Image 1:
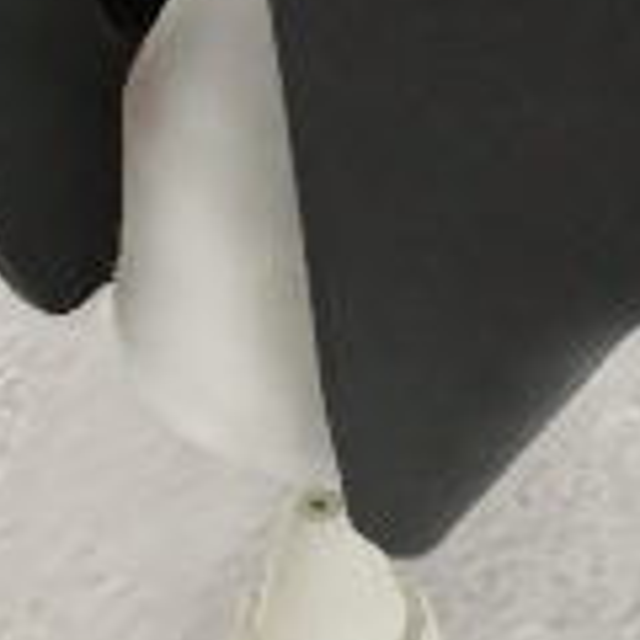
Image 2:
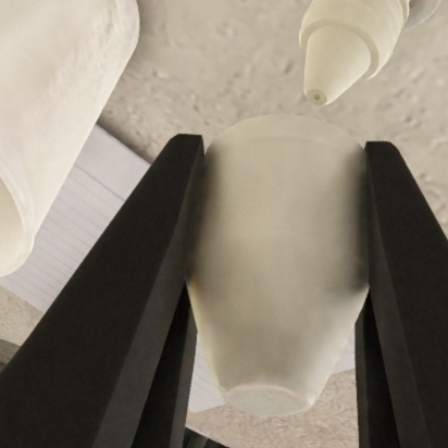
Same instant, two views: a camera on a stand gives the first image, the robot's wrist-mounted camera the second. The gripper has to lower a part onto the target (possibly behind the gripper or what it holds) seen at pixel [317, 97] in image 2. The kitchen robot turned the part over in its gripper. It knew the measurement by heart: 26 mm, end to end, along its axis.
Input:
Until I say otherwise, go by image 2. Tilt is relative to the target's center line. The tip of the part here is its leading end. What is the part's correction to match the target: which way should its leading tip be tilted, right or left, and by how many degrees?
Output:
Right, 15 degrees
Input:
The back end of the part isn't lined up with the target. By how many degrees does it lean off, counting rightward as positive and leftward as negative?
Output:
+15°
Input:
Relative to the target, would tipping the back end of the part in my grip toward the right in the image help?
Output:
No
